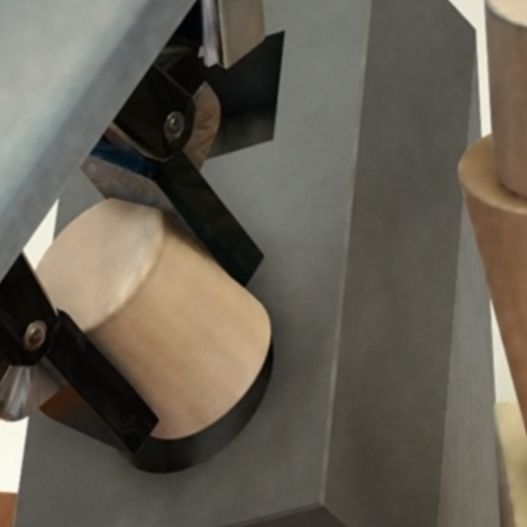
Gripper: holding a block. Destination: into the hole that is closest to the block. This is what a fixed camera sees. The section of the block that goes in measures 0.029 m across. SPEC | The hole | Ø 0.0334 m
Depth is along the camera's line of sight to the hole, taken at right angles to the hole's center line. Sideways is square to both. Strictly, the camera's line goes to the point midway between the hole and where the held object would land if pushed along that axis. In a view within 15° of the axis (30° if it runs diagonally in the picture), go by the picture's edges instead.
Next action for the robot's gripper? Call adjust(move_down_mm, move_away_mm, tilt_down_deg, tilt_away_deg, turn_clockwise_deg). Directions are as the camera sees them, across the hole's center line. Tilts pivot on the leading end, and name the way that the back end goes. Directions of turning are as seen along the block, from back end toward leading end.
adjust(3.6, 2.7, 1, -8, 0)
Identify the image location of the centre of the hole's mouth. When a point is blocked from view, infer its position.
(189,385)
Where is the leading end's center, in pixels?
(203,368)
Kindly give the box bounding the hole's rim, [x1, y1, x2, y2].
[108, 298, 273, 473]
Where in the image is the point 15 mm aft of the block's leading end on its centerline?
(147,317)
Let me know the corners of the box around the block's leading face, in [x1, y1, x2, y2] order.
[135, 297, 272, 440]
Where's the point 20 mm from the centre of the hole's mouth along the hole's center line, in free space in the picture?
(122,325)
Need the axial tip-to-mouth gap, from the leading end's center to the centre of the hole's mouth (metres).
0.0027 m
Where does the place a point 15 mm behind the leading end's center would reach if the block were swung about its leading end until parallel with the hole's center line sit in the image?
(153,323)
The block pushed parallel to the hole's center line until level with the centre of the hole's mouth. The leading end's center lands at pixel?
(212,376)
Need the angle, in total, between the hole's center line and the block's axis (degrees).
8 degrees
